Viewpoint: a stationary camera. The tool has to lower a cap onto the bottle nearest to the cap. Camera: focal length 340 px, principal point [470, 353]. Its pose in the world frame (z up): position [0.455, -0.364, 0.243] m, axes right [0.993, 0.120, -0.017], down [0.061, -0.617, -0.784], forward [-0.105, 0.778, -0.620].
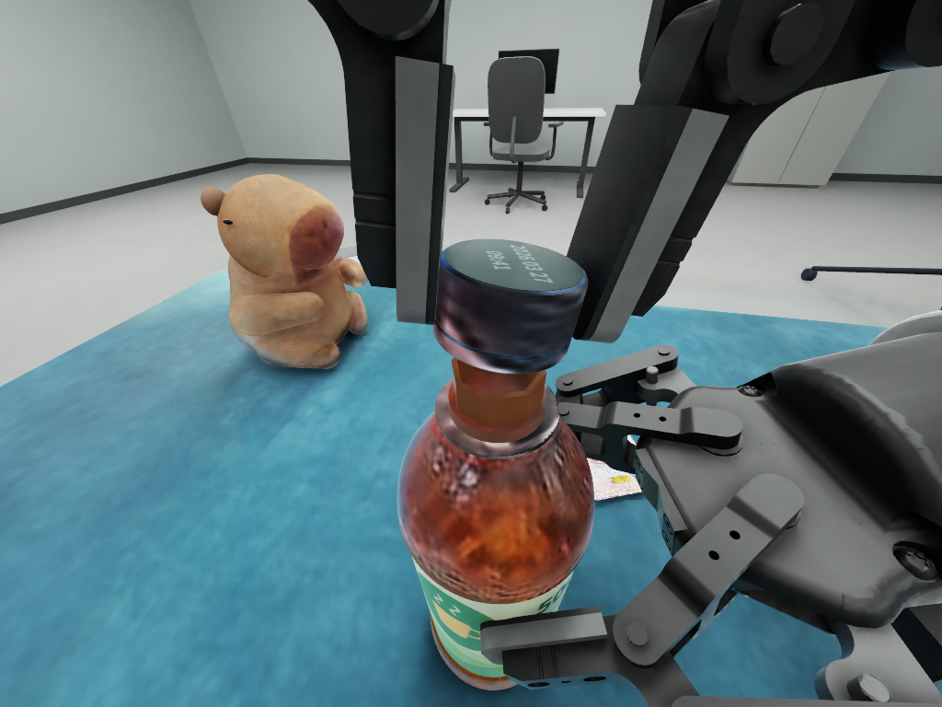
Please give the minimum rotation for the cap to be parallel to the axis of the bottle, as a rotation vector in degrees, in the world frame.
[4, -7, 0]
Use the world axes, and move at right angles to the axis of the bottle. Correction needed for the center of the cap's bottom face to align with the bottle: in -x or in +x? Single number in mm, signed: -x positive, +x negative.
0
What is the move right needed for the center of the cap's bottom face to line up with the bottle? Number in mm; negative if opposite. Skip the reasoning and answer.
0
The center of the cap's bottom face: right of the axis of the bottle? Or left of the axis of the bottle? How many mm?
0 mm
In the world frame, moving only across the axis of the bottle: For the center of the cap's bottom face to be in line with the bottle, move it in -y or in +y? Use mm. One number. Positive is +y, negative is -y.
4
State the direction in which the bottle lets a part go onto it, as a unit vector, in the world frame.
[0.00, 0.00, -1.00]
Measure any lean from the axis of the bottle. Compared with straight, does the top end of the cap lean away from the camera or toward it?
away
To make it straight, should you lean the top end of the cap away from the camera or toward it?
toward
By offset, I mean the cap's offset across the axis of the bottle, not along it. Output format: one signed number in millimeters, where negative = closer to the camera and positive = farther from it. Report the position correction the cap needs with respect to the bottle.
4
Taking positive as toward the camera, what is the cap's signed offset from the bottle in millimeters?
+4 mm
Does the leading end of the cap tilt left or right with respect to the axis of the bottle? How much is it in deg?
Left, 7°
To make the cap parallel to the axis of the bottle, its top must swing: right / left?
Left
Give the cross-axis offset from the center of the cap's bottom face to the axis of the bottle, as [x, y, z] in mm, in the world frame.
[-0.5, 3.7, 0.0]
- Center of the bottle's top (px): [497, 365]
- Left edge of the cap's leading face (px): [433, 322]
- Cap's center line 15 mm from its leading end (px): [513, 264]
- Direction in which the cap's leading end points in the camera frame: [-0.11, 0.81, 0.57]
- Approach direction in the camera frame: [0.02, 0.78, 0.62]
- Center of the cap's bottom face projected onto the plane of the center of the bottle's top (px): [498, 375]
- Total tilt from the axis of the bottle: 8°
